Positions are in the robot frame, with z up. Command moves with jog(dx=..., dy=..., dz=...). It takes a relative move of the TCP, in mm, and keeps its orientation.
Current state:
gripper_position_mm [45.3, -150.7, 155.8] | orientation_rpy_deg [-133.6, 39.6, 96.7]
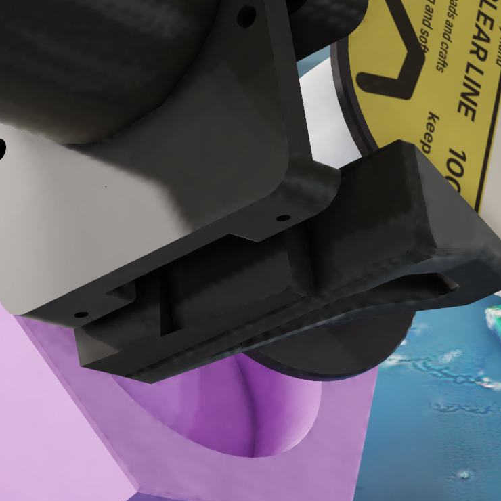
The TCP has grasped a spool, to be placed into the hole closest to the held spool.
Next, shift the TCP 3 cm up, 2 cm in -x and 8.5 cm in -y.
jog(dx=-20.0, dy=-85.0, dz=30.0)
